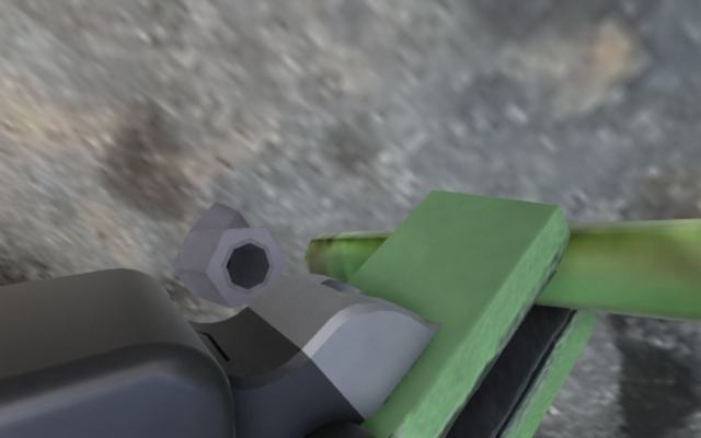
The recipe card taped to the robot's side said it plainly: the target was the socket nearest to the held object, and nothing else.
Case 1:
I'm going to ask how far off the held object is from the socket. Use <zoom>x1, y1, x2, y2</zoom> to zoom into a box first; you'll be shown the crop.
<zoom>200, 120, 420, 340</zoom>
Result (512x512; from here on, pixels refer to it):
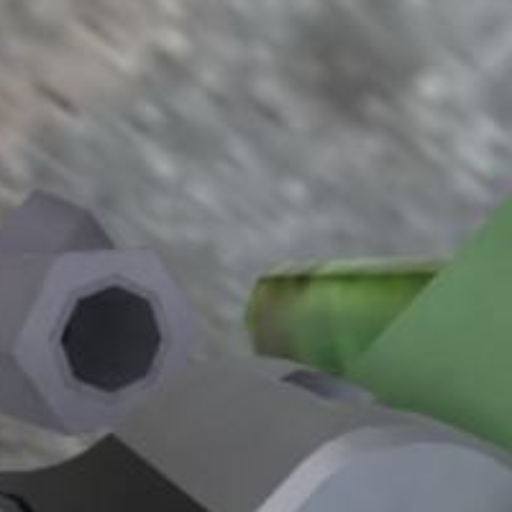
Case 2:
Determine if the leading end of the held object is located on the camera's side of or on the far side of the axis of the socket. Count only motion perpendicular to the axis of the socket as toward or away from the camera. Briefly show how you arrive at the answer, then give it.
Leading end at [281, 319], socket at [113, 338]
Gap along the axis ≈ 35.0 mm
Pushed straight in, it lands at [139, 311]
Its miss has a component of 23.4 px away from the camera
Scale that way ≈ 6.57 px/mm
Offset = 23.4 / 6.57 = 3.6 mm
Answer: far side
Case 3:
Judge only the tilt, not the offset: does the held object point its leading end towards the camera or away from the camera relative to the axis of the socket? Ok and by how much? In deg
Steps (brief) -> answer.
Leading end at [281, 319]
10 mm back along its center line: [342, 321]
If it were straight, that would be at [337, 321]
The difference has a component of 5.6 px away from the camera
At about 7.46 px/mm, that's 5.6 / 7.46 = 0.8 mm
Its tail end leans asin(0.8 / 10) = 5° that way, so its leading end points towards the camera
Answer: towards, 5 deg
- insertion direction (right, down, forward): [-0.64, 0.05, 0.77]
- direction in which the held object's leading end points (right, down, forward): [-0.69, 0.05, 0.72]
